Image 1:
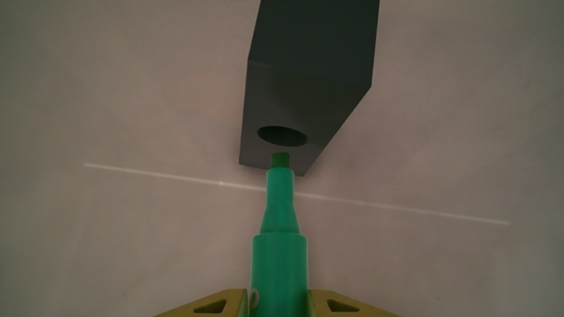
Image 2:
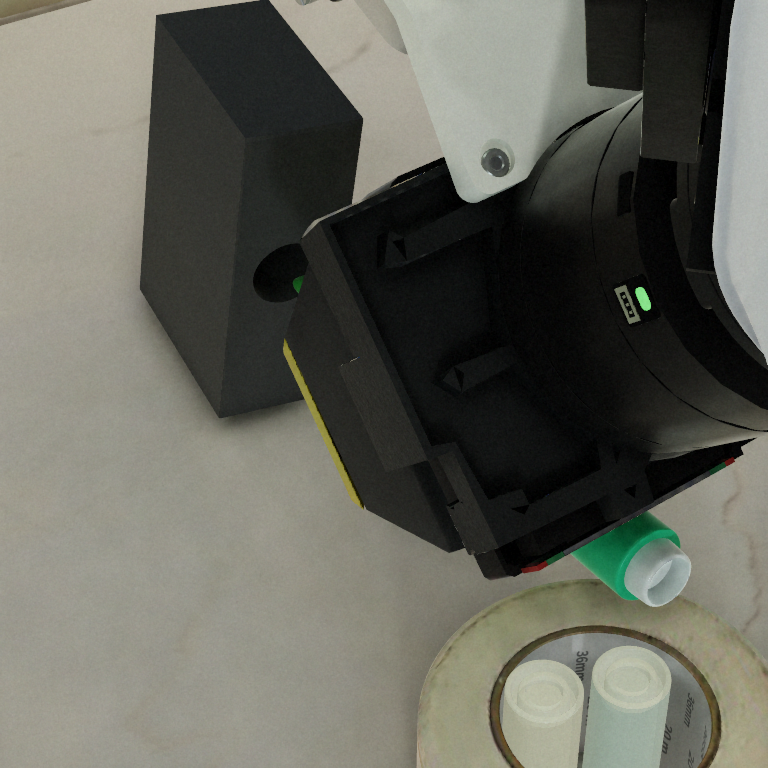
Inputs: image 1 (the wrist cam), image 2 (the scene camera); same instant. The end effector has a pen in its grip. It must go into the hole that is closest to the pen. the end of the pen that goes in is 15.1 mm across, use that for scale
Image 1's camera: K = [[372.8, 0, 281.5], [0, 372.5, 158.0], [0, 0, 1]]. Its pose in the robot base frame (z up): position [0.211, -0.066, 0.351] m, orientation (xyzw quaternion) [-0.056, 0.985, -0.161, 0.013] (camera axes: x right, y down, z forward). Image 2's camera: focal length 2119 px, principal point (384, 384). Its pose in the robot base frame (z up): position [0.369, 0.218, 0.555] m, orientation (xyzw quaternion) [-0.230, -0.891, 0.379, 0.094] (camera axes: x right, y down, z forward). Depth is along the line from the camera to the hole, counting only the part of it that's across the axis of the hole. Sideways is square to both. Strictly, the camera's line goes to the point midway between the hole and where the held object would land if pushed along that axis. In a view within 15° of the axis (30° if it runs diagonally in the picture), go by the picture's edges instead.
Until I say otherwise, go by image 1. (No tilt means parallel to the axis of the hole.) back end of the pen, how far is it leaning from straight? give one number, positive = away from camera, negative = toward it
-7.3°

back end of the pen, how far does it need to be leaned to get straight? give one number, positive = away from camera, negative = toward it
+7.3°

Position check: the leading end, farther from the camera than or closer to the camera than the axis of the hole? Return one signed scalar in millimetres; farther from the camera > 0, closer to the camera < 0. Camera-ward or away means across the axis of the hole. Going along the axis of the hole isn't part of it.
-3.3

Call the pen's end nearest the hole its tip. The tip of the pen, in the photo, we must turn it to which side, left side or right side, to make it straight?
right

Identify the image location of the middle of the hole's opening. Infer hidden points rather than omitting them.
(282, 136)

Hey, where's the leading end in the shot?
(280, 152)

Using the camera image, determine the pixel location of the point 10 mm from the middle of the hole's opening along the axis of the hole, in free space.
(277, 166)

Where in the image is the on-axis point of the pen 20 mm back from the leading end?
(280, 216)

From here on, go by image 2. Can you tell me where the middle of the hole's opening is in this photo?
(286, 273)

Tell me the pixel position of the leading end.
(299, 278)

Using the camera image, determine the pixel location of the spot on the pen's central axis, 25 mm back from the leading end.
(363, 330)

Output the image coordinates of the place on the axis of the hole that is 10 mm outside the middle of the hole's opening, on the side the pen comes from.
(305, 299)

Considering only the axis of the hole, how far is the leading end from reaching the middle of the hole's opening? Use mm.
6.4 mm

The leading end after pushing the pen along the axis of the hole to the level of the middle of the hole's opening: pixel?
(288, 261)

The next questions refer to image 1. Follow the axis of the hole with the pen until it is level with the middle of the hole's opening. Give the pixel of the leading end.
(284, 133)

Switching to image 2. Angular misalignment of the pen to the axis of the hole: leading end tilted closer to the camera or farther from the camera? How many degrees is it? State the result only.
2.5° farther

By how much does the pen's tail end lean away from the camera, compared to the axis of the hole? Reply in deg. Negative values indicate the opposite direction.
-2.5

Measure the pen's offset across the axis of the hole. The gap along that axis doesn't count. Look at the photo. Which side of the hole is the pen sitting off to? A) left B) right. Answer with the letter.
B

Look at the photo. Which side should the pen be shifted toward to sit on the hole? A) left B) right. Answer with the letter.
A

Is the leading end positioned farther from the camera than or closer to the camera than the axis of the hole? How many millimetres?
2.8 mm closer

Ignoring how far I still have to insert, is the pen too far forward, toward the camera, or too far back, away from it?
It's too far forward.
